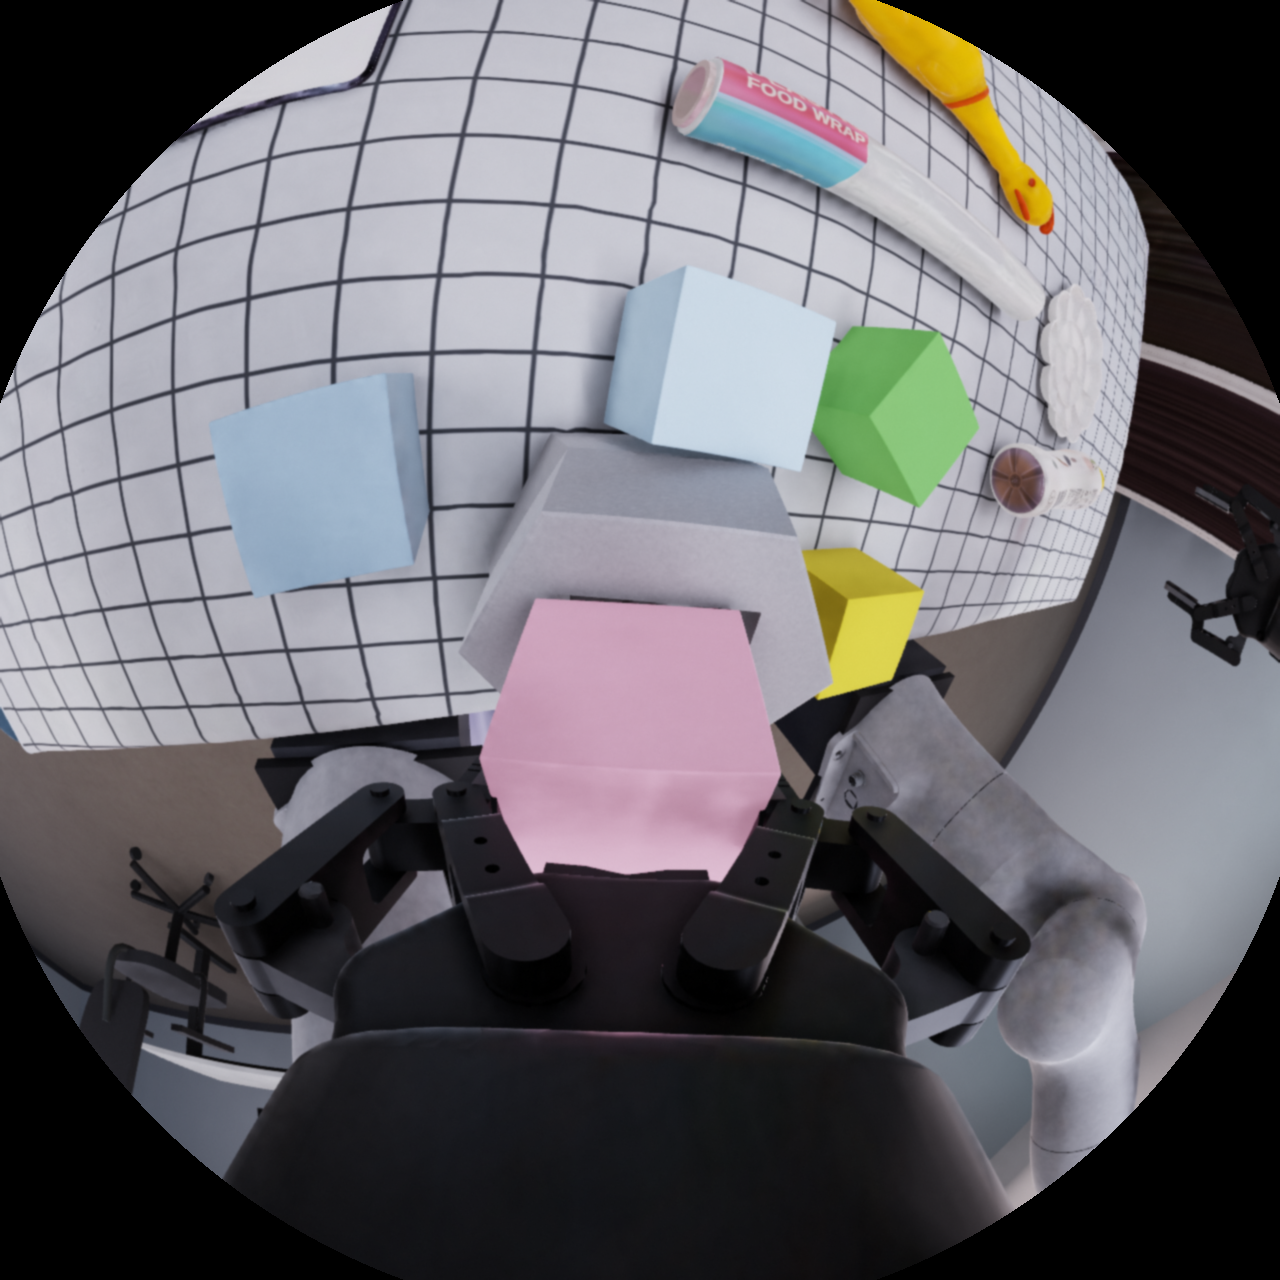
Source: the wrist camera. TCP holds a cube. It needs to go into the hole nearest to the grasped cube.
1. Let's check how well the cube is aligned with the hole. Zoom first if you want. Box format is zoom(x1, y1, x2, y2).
zoom(390, 590, 860, 1060)
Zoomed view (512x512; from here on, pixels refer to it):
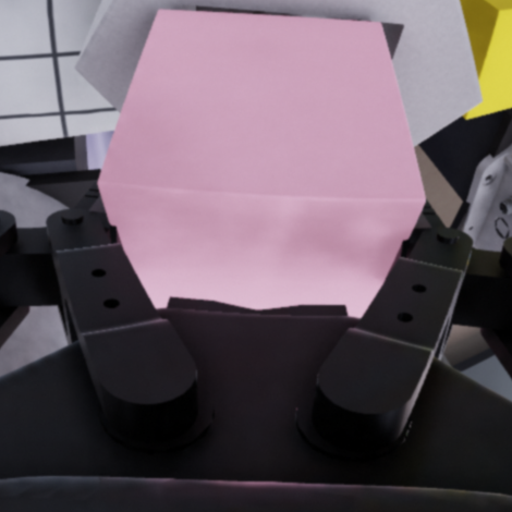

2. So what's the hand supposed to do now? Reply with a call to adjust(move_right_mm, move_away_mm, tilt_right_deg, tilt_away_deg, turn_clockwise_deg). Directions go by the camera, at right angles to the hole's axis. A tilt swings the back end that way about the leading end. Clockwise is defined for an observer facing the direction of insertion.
adjust(6.5, 5.2, -1, 9, 2)

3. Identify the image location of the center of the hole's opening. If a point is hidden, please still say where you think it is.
(283, 88)

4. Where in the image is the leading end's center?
(264, 99)

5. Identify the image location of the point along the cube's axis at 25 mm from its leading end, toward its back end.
(262, 152)

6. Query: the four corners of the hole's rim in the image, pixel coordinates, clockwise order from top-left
(181, 4), (404, 24), (358, 149), (189, 136)

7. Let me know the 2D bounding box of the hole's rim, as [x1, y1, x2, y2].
[181, 4, 404, 149]

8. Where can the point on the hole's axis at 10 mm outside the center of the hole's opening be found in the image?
(282, 109)

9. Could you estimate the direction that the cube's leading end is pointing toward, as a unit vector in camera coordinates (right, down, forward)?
[0.02, -0.60, 0.80]

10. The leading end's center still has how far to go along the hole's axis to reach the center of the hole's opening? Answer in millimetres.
10.0 mm

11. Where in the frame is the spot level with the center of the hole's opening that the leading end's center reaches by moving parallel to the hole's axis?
(265, 78)
